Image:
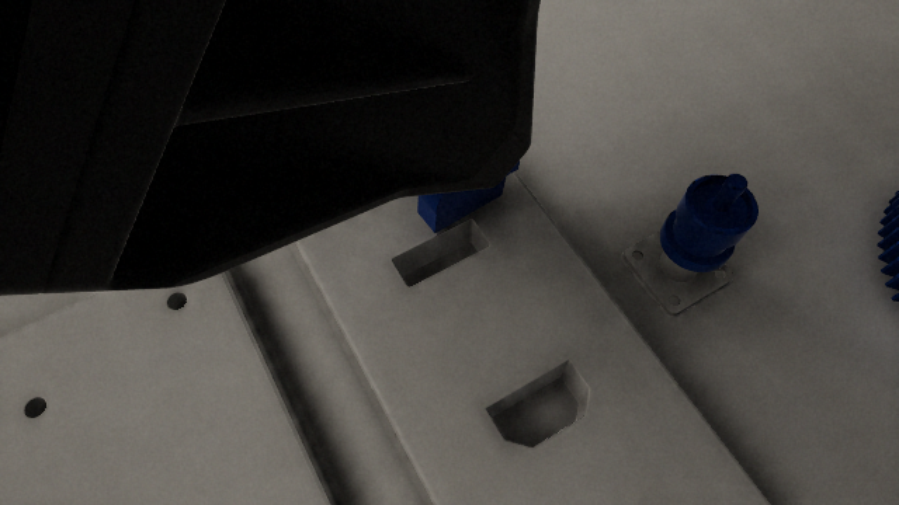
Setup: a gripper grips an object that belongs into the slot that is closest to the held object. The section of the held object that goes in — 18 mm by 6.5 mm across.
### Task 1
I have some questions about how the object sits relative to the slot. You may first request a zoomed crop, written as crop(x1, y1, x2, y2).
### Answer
crop(300, 100, 570, 370)
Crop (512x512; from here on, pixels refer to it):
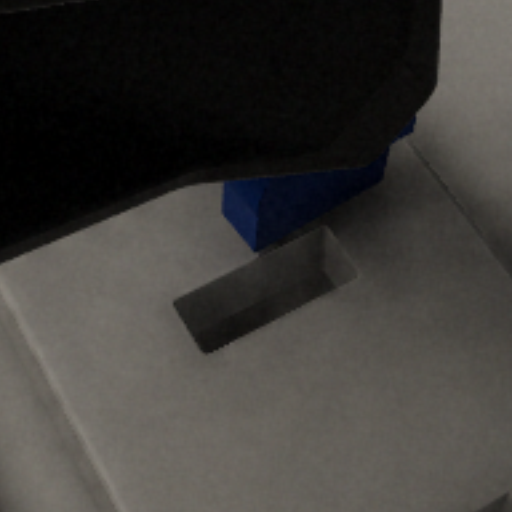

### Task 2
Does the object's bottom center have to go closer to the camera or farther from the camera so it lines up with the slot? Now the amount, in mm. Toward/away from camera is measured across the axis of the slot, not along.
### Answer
Closer, 11.3 mm

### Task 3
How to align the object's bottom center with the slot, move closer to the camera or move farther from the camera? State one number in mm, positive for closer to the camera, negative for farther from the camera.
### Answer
+11.3

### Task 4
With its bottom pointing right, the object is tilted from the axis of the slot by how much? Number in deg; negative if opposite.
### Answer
-4

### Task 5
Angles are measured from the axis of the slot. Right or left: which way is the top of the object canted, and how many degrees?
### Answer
Right, 4 degrees

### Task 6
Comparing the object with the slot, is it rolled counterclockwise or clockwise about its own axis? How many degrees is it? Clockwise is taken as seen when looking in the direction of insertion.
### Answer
Counterclockwise, 6°

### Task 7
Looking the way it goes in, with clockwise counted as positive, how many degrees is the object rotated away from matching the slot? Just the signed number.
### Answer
-6
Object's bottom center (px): (303, 196)
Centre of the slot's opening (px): (267, 288)
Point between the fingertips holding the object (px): (372, 76)
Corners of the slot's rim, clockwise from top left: (171, 301), (325, 224), (361, 274), (204, 355)
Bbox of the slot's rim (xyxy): [171, 224, 361, 355]
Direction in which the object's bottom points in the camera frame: [-0.07, 0.51, 0.86]
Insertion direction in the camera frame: [0.00, 0.47, 0.88]

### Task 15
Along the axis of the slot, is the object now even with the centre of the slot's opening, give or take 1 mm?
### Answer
Yes
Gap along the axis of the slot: 0.8 mm
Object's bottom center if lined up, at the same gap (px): (266, 284)
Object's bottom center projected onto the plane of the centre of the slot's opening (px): (303, 200)
